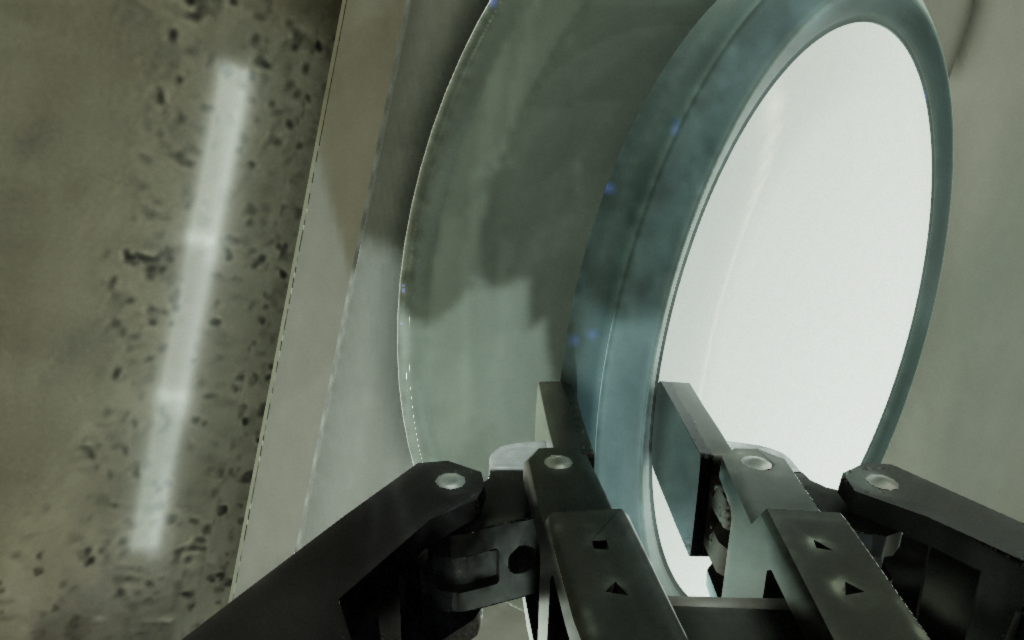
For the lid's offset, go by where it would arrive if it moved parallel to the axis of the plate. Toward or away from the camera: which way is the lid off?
Away from the camera
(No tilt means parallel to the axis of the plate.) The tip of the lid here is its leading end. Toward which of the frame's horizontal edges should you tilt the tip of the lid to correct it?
Toward the top edge
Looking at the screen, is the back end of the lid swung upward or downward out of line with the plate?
upward
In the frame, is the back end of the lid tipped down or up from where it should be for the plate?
up
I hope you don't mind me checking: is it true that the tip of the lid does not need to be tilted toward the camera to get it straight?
Yes
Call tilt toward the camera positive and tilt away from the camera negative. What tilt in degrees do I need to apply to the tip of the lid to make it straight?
-5°
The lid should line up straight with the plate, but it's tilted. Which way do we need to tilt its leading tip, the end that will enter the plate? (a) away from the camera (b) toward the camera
a
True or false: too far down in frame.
True
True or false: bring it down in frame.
False
